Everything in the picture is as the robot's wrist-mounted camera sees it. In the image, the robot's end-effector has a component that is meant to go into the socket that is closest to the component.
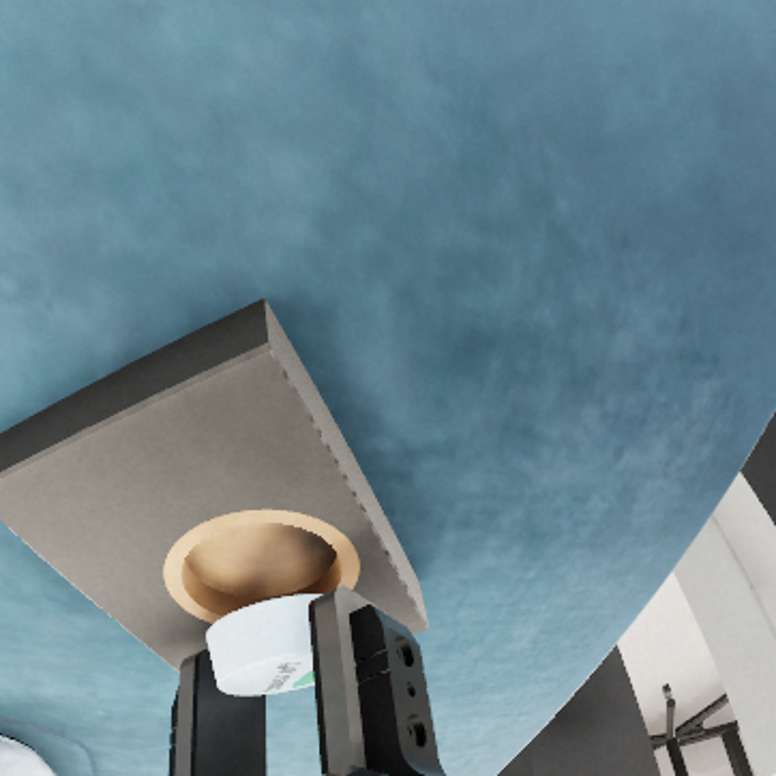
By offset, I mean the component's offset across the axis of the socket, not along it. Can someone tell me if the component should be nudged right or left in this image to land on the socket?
It should be nudged left.

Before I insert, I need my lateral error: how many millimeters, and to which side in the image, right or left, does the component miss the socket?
3 mm, right

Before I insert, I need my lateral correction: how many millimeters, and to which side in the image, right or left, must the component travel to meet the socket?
3 mm, left

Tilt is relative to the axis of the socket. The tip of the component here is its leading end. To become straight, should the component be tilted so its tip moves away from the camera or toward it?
It should be tilted so its tip moves away from the camera.

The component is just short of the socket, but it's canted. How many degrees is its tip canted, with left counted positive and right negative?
+9°

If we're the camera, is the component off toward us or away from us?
away from us
